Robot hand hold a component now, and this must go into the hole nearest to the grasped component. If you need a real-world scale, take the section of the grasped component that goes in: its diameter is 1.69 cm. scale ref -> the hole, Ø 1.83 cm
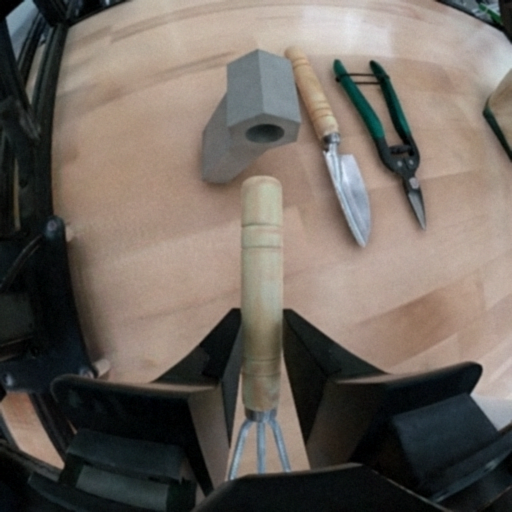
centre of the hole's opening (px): (264, 134)
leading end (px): (261, 179)
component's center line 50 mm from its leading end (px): (261, 300)
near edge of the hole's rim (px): (264, 123)
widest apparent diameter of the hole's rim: 40 px
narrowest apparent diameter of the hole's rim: 19 px
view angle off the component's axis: 70 deg
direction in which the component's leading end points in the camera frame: [0.00, -1.00, 0.05]
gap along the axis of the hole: 23.5 mm
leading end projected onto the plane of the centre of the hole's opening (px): (258, 132)

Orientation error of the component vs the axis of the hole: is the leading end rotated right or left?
right

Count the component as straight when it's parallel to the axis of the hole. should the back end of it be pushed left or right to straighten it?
right

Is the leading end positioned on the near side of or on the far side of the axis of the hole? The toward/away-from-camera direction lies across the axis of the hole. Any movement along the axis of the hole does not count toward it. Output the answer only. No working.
near side
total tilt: 3 deg
